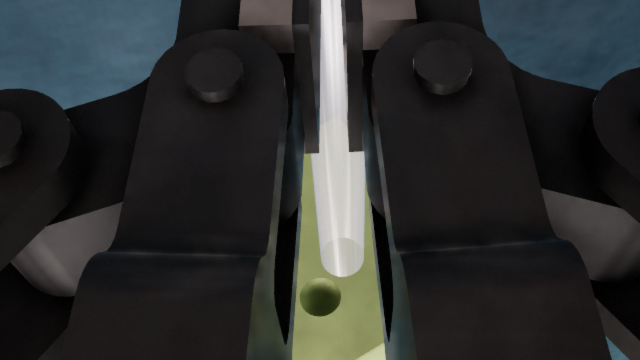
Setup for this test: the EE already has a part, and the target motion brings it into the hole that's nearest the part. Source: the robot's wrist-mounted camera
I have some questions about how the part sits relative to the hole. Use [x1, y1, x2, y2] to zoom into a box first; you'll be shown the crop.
[250, 150, 460, 360]
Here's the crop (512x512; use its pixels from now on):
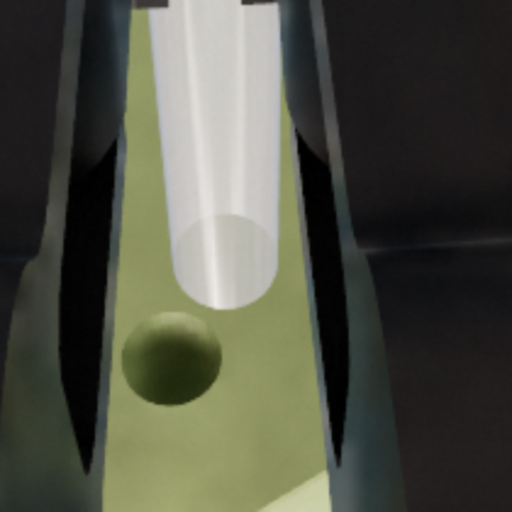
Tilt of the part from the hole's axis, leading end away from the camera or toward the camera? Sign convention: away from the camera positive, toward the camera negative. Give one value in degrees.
1
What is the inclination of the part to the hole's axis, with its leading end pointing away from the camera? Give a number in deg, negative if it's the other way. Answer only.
1
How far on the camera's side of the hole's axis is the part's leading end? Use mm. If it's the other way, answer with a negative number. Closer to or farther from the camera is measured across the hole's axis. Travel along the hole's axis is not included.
2
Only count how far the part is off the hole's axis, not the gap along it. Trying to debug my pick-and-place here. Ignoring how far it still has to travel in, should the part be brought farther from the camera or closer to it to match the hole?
Farther
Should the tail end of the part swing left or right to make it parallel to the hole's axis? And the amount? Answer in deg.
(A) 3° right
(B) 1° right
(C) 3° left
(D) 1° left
C
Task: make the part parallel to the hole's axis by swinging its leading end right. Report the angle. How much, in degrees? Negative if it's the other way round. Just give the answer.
3
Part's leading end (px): (225, 260)
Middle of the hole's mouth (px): (171, 358)
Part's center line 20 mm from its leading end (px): (221, 170)
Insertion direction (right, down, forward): [0.10, 0.52, 0.85]
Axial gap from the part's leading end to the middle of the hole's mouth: 27 mm
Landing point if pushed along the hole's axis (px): (242, 360)
